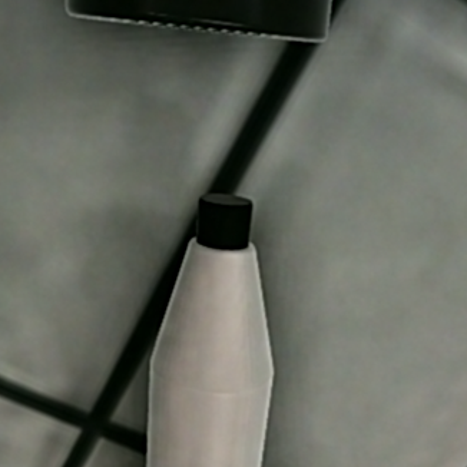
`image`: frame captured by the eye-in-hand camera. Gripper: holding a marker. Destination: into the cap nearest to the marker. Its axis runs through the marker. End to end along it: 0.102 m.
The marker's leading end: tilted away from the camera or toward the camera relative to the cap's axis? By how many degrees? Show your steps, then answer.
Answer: If it were straight, the marker would be seen about 102° from end-on
It's seen about 101° from end-on
Its back end leans 102 - 101 = 1° toward the camera, so its leading end points away from the camera
Answer: away, 1 deg
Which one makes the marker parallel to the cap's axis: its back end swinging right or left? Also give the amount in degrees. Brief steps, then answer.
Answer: Leading end at (226, 199)
20 mm back along its center line: (206, 436)
If it were straight, that would be at (207, 434)
The difference has a component of 0.7 px left
At about 11.55 px/mm, that's 0.7 / 11.55 = 0.1 mm
Its back end leans asin(0.1 / 20) = 0° that way
Answer: 0 deg
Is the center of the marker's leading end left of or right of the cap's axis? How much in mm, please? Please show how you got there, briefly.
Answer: Leading end at (226, 199), cap at (198, 29)
Gap along the axis ≈ 10.4 mm
Pushed straight in, it lands at (239, 33)
Its miss has a component of 41.4 px right
Scale that way ≈ 15.91 px/mm
Offset = 41.4 / 15.91 = 2.6 mm
Answer: right, 2.6 mm
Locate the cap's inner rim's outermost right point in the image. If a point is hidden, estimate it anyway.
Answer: (280, 38)
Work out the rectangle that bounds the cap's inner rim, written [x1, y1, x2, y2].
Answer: [114, 20, 280, 37]
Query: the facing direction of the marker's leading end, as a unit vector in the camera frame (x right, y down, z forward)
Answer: [0.09, -0.88, -0.47]
